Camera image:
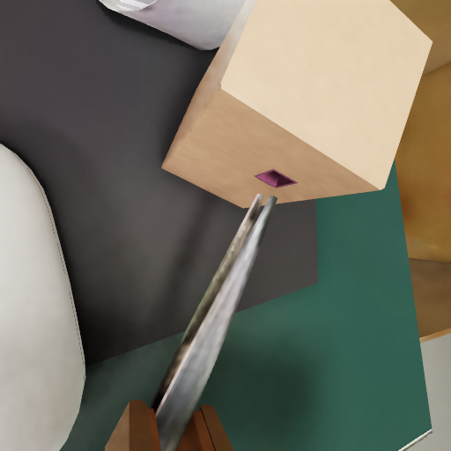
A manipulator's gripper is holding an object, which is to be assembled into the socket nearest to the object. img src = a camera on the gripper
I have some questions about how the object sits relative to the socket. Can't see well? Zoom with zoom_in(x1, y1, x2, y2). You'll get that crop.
zoom_in(210, 120, 360, 270)
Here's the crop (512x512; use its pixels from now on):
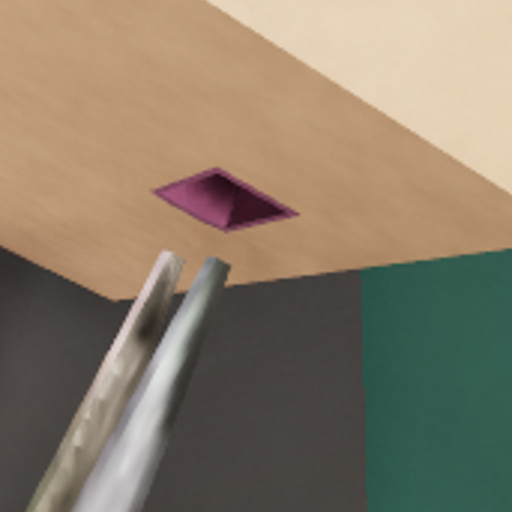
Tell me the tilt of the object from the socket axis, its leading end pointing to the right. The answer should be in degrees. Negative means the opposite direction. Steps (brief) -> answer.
Leading end at (196, 257)
10 mm back along its center line: (142, 376)
If it were straight, that would be at (149, 377)
The difference has a component of 6.6 px to the left
At about 13.3 px/mm, that's 6.6 / 13.3 = 0.5 mm
Its rear end leans asin(0.5 / 10) = 3° that way, so its leading end points to the right
Answer: 3
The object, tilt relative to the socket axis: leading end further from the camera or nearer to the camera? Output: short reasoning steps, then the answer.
Leading end at (196, 257)
10 mm back along its center line: (142, 376)
If it were straight, that would be at (149, 377)
The difference has a component of 2.1 px further from the camera
At about 2.01 px/mm, that's 2.1 / 2.01 = 1.0 mm
Its rear end leans asin(1.0 / 10) = 6° that way, so its leading end points nearer to the camera
Answer: Nearer
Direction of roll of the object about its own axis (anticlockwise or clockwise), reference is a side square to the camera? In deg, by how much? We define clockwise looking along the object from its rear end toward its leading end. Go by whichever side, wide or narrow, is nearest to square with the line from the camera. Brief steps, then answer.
Across its leading end, its midline runs from (187, 252) to (204, 262)
Square to the camera, that would run from (185, 252) to (207, 261)
So it's rolled about 35° clockwise
Answer: Clockwise, 35°
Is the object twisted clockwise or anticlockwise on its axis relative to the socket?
Clockwise
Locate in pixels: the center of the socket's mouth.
(220, 202)
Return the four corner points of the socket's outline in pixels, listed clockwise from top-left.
(158, 193), (217, 173), (288, 213), (222, 228)
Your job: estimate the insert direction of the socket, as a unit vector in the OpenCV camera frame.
[0.37, -0.92, 0.13]
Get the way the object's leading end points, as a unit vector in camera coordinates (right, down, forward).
[0.41, -0.91, 0.02]
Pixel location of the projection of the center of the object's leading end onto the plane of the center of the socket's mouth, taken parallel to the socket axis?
(218, 199)
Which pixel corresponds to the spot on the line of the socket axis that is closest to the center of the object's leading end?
(198, 259)
